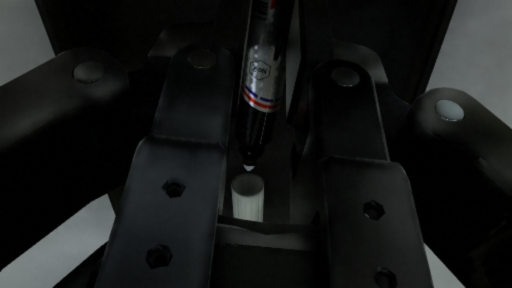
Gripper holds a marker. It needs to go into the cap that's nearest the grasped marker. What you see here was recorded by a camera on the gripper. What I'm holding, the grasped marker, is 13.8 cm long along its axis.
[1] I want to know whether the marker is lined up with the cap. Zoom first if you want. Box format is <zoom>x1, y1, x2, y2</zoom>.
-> <zoom>190, 100, 300, 210</zoom>
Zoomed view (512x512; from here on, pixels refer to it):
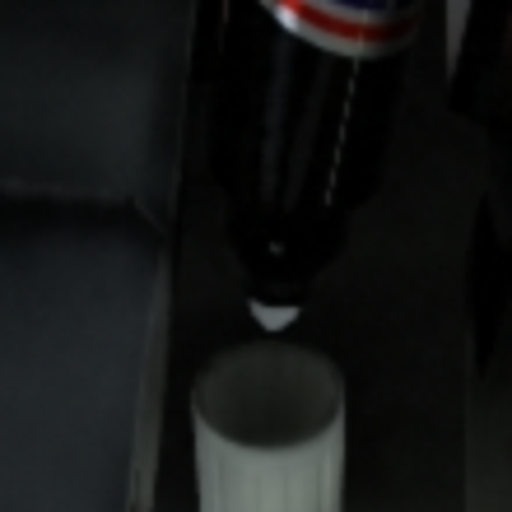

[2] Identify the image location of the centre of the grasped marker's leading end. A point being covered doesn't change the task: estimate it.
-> [271, 324]

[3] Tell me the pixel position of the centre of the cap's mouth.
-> [268, 388]

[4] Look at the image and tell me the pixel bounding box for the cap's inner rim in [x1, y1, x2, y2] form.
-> [203, 341, 332, 438]

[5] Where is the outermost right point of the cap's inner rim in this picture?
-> [334, 387]

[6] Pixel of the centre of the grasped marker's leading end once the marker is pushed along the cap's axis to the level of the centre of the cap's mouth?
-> [273, 388]

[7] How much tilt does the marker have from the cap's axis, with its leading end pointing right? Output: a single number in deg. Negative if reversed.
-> -5.7

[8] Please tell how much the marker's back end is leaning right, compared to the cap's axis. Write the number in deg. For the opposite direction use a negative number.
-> 5.7

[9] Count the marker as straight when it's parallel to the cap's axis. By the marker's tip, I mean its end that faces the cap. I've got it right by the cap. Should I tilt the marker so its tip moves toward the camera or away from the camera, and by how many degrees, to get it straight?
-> Tip toward the camera, 3.8°

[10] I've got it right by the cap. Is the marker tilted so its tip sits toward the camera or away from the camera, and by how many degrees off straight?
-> Tip away from the camera, 3.8°

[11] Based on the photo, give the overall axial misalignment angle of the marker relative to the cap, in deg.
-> 6.8°
